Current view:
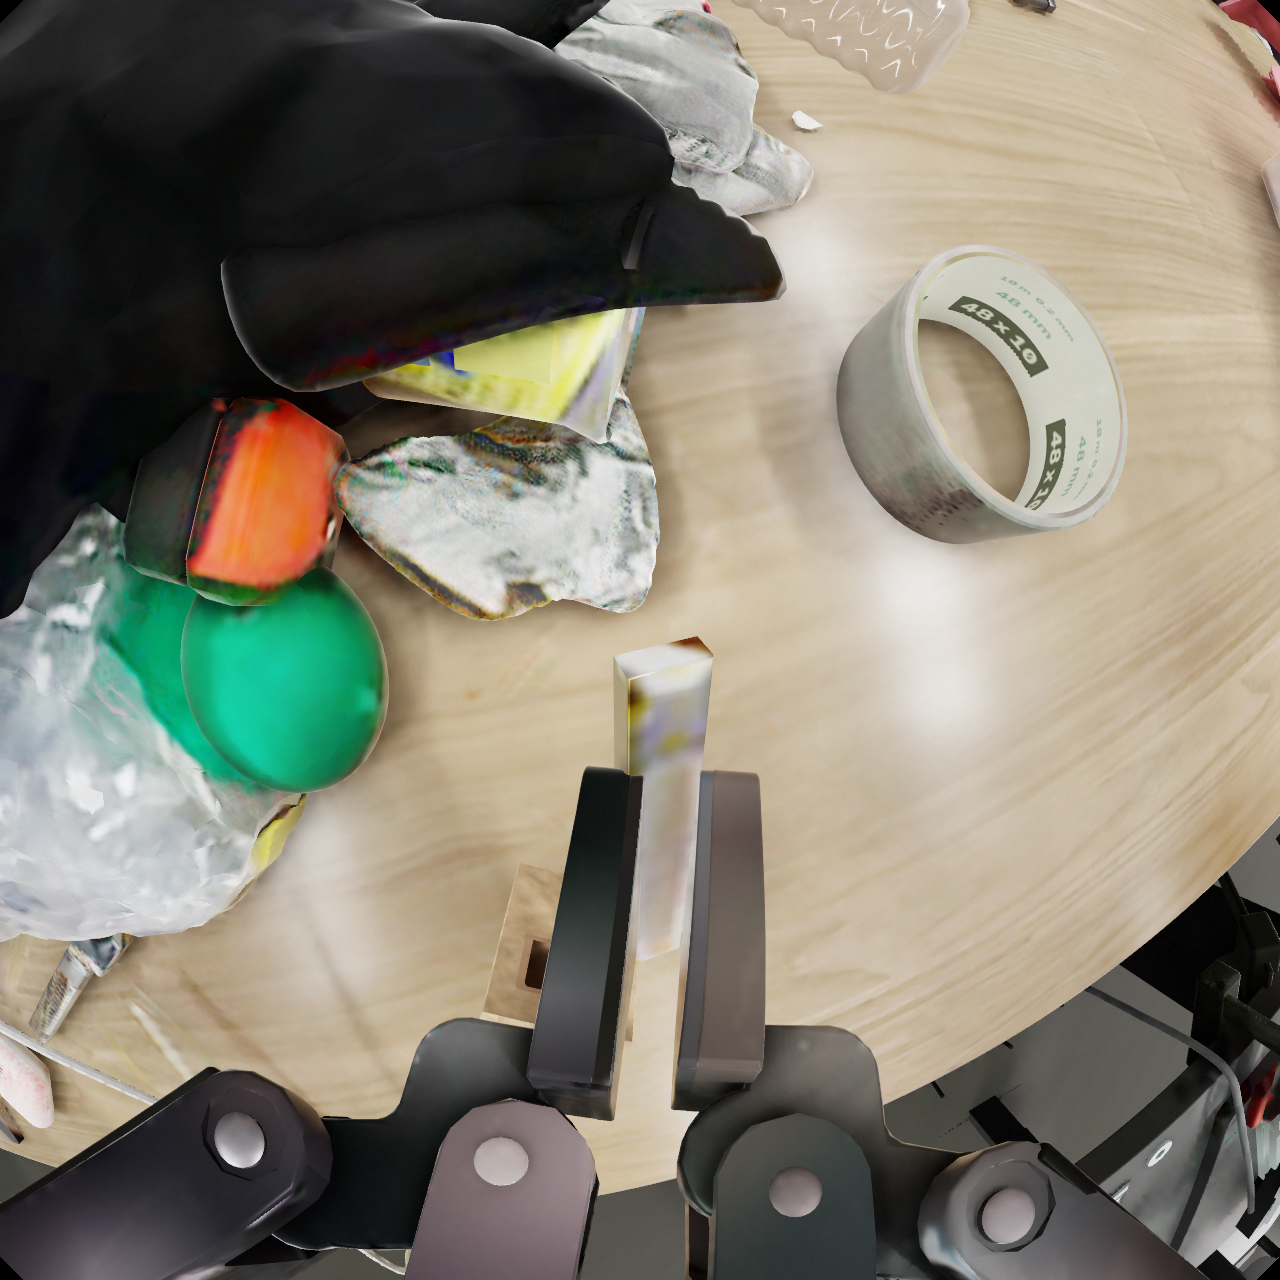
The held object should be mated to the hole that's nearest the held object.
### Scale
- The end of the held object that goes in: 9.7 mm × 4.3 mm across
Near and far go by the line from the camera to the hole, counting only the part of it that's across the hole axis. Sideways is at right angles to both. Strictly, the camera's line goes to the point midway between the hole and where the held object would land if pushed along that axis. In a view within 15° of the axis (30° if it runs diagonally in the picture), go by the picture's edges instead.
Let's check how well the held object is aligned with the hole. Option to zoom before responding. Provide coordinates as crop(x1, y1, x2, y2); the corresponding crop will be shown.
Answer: crop(380, 700, 790, 1110)
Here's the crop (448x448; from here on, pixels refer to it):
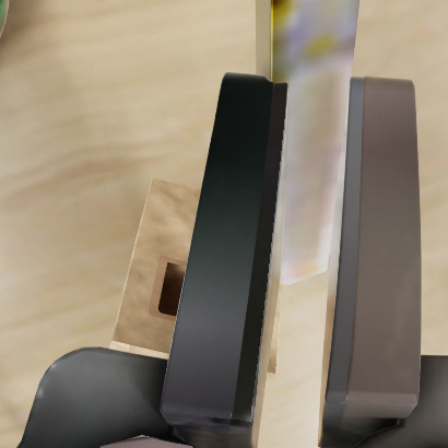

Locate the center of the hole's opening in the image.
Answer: (208, 296)

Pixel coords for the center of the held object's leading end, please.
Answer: (293, 272)

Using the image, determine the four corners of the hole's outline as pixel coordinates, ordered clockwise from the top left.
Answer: (167, 261), (256, 281), (250, 331), (157, 312)

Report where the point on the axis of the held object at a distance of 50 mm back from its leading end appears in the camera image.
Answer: (302, 13)

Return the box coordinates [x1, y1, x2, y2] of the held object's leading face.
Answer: [259, 252, 327, 292]

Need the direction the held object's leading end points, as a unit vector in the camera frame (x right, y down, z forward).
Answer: [-0.01, 0.86, 0.52]

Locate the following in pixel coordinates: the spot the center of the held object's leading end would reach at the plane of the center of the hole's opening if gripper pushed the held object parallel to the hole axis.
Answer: (271, 309)

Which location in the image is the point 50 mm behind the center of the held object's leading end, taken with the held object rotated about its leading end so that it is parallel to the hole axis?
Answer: (427, 27)

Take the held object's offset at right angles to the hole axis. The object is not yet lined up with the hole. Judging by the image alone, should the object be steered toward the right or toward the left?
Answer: Toward the left

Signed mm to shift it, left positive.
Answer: 10.1 mm

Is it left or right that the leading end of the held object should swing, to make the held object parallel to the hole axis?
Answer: Left

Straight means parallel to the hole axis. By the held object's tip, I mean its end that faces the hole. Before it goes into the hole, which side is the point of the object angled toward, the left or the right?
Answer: It's angled toward the right.

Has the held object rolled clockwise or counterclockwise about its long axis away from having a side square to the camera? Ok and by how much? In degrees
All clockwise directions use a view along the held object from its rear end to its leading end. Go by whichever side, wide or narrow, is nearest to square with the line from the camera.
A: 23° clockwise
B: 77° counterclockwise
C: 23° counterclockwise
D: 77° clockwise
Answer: C

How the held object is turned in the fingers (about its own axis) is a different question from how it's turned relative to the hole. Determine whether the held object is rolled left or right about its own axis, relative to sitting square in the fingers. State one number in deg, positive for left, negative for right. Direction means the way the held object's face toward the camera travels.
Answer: -25

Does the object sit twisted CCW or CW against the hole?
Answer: It sits twisted 24° CCW.

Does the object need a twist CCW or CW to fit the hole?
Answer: It needs a 24° twist CW.

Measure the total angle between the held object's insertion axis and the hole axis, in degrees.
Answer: 15°
